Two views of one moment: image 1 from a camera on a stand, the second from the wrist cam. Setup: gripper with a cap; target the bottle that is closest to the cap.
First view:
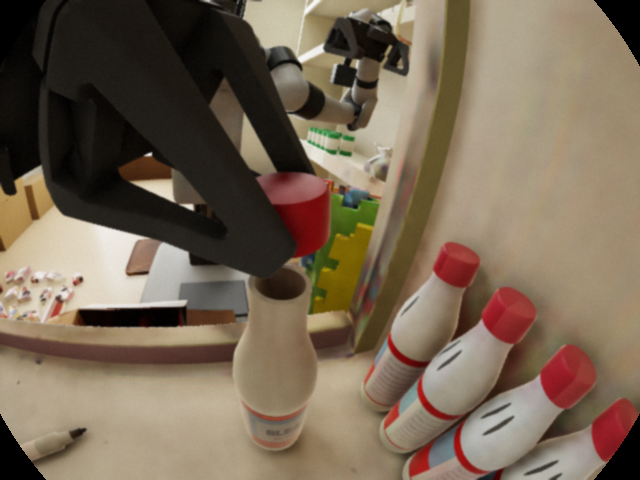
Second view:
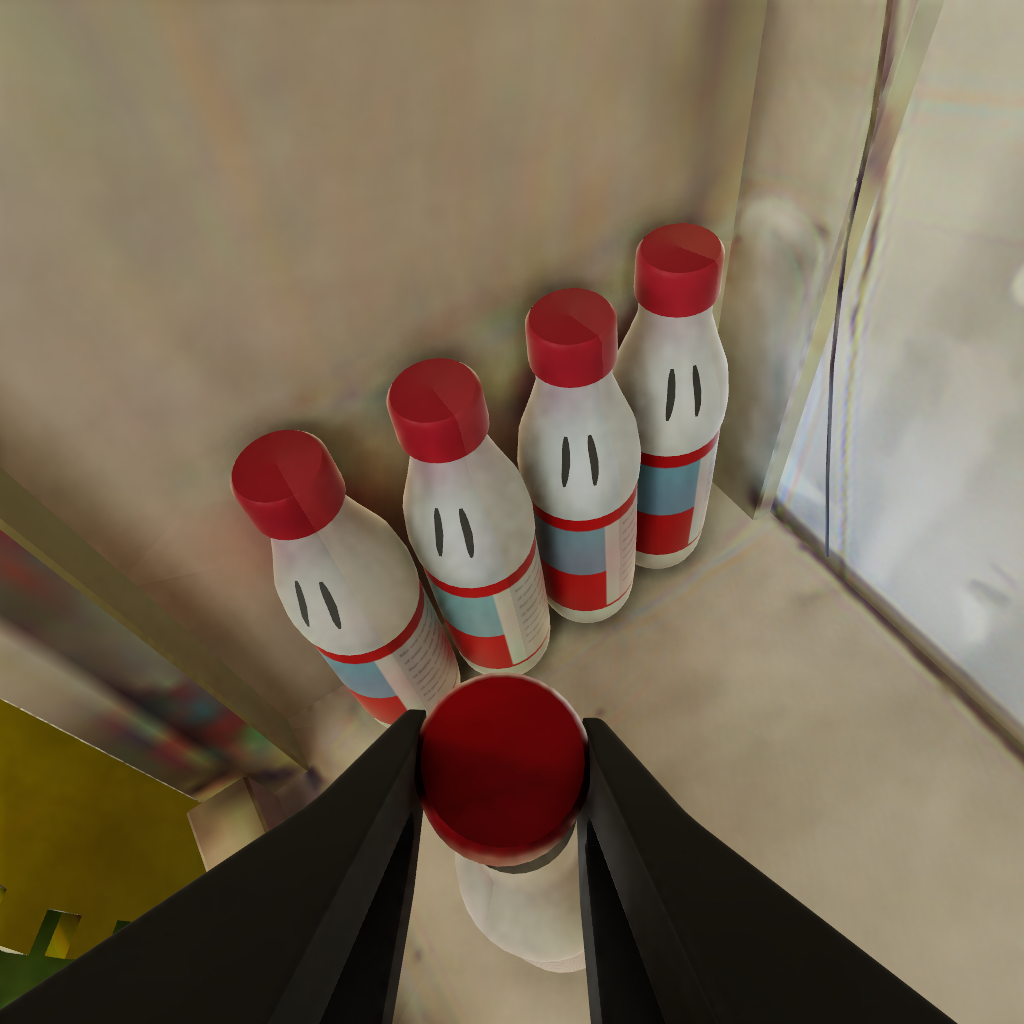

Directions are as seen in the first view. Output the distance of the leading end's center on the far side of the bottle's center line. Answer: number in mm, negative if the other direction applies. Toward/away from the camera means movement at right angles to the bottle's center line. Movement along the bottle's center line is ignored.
0.0
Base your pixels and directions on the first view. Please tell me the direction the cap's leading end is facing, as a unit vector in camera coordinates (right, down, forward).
[-0.03, 0.82, 0.57]
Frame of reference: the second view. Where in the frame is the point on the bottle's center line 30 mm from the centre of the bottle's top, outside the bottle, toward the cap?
x=493, y=758
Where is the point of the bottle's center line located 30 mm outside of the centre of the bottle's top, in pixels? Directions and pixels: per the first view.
x=288, y=195
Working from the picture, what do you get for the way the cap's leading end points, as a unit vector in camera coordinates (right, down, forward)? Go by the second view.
[-0.02, 0.48, 0.87]
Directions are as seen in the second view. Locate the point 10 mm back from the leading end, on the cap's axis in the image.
x=502, y=763
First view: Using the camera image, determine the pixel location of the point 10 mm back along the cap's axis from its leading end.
x=284, y=200
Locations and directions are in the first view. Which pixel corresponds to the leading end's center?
x=286, y=231
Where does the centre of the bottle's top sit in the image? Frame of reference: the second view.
x=516, y=806
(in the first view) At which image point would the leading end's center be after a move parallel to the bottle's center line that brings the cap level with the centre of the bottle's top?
x=281, y=282
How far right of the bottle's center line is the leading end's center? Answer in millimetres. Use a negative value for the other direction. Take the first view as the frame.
0.5
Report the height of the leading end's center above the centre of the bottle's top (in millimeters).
18.8
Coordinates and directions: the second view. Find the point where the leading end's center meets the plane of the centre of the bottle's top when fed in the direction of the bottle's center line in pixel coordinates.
x=515, y=803
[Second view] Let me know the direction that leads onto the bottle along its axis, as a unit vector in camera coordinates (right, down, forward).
[0.11, 0.56, 0.82]
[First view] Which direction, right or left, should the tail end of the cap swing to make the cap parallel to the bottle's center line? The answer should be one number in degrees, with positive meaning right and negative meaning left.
7
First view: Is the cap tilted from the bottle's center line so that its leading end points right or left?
Right
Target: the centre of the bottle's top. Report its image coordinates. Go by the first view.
x=280, y=282
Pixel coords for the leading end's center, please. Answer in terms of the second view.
x=502, y=775
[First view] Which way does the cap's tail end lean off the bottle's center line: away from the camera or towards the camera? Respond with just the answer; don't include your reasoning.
Towards
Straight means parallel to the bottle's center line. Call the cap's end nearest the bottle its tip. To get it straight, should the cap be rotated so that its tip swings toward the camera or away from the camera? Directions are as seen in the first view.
Toward the camera
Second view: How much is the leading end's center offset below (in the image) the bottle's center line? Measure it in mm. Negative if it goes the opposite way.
-0.5
